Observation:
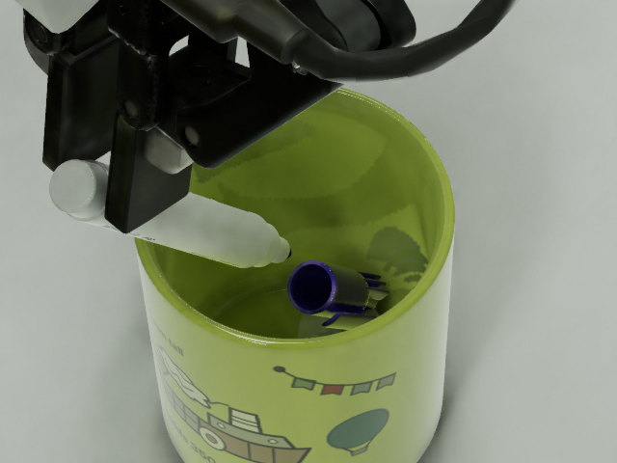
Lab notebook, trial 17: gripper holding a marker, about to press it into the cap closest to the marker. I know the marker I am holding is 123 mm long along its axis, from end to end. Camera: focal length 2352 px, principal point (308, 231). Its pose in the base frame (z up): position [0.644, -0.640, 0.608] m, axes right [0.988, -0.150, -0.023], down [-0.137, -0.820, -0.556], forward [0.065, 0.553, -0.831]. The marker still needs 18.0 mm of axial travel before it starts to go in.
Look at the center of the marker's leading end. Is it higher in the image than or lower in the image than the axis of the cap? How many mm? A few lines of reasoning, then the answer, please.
Leading end at (289, 253), cap at (311, 287)
Gap along the axis ≈ 18.0 mm
Pushed straight in, it lands at (317, 259)
Its miss has a component of 28.0 px up in the image
Scale that way ≈ 3.51 px/mm
Offset = 28.0 / 3.51 = 8.0 mm
Answer: Higher, 8.0 mm
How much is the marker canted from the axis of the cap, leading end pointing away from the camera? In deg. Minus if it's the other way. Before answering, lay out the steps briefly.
Leading end at (289, 253)
50 mm back along its center line: (209, 228)
If it were straight, that would be at (202, 234)
The difference has a component of 6.0 px closer to the camera
At about 3.37 px/mm, that's 6.0 / 3.37 = 1.8 mm
Its rear end leans asin(1.8 / 50) = 2° that way, so its leading end points farther from the camera
Answer: 2
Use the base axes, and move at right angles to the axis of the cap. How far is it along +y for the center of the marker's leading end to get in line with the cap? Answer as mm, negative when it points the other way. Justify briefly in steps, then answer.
Move down in the image ≈ 8.0 mm, along [-0.34, -0.78, -0.53]
Move farther from the camera ≈ 0.3 mm, along [-0.81, 0.52, -0.26]
y: 8.0 × -0.78 + 0.3 × 0.52 = -6.1 mm
Answer: -6.1
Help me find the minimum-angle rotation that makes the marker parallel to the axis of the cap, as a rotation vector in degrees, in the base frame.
[1, -3, -1]
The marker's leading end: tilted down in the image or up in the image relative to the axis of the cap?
Down
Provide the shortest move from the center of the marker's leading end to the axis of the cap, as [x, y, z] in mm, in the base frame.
[-2.9, -6.1, -4.3]
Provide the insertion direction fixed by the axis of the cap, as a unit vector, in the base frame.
[0.48, 0.34, -0.81]
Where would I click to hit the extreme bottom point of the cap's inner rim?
(306, 310)
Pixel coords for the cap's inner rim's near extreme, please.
(331, 291)
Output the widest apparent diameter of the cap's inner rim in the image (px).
46 px
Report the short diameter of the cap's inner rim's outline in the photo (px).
41 px
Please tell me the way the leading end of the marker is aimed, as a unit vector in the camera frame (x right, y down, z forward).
[0.40, 0.14, 0.91]
